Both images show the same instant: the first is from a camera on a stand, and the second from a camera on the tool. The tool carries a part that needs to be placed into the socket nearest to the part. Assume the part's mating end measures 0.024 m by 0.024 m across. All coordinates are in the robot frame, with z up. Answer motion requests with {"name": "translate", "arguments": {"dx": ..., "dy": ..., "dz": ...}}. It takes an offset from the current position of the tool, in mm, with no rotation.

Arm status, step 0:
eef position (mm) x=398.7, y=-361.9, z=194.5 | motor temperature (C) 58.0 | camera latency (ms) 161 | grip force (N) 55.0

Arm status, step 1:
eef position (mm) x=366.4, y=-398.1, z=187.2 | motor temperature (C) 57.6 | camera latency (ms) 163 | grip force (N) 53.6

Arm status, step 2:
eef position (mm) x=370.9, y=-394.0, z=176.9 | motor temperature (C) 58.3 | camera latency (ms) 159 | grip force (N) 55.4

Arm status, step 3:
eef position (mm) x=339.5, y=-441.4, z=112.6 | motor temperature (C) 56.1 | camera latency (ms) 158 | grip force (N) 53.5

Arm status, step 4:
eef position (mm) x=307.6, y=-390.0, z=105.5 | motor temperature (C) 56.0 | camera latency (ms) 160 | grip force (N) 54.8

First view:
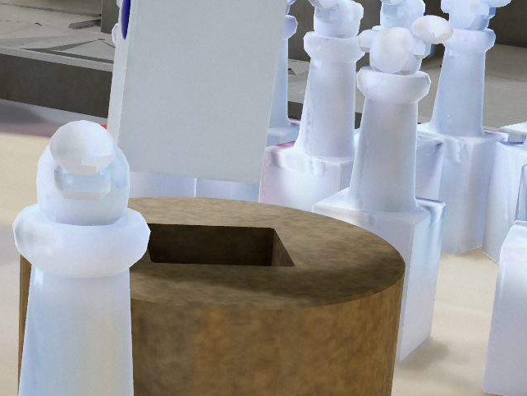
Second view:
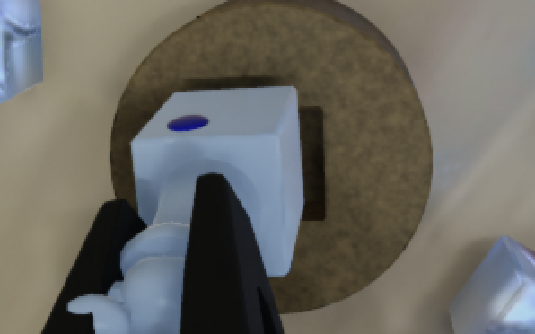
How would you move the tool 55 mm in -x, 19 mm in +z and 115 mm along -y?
{"name": "translate", "arguments": {"dx": -55.0, "dy": -115.0, "dz": 19.0}}
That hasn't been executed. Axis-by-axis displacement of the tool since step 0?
x=-91.1, y=-28.1, z=-89.0
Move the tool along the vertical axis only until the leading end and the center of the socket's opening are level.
{"name": "translate", "arguments": {"dx": 0.0, "dy": 0.0, "dz": -15.8}}
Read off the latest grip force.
54.8 N
